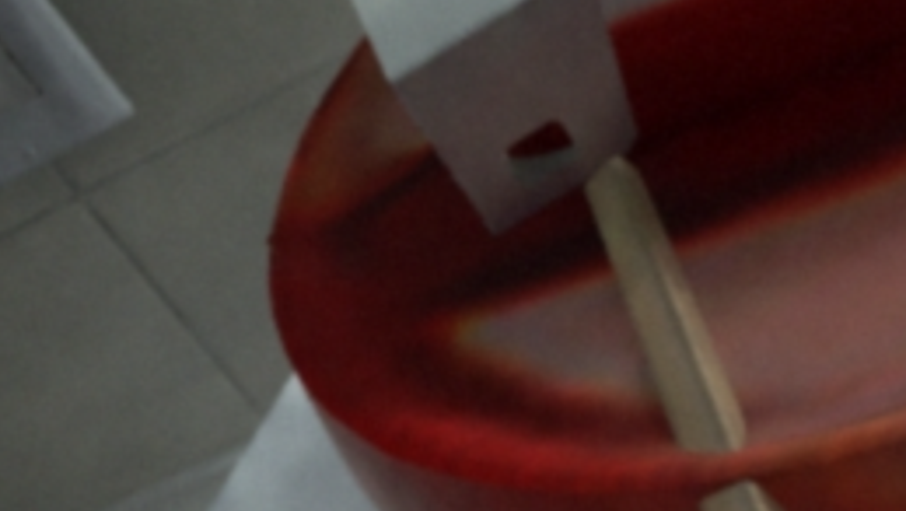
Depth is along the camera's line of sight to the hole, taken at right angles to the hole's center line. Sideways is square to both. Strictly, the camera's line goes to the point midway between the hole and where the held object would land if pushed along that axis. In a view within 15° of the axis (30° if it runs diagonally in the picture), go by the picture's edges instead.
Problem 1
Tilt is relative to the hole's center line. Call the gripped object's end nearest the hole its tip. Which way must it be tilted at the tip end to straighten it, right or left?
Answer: left
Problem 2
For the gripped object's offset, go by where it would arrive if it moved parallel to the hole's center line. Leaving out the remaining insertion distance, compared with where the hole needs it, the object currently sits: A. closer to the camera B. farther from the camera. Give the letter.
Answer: B
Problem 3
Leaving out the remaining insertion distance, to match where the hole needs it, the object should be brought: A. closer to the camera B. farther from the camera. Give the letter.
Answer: A
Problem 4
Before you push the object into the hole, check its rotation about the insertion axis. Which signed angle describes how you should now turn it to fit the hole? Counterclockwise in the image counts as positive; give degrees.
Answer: -17°
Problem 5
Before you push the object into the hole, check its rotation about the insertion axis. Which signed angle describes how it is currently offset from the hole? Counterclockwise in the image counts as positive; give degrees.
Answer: +17°
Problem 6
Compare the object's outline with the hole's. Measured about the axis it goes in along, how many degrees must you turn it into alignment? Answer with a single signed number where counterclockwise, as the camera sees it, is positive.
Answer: -17 degrees
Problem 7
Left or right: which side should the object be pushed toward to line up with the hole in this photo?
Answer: left
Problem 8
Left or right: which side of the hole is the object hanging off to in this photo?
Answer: right
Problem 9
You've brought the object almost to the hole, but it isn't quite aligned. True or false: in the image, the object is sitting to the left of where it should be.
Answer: False
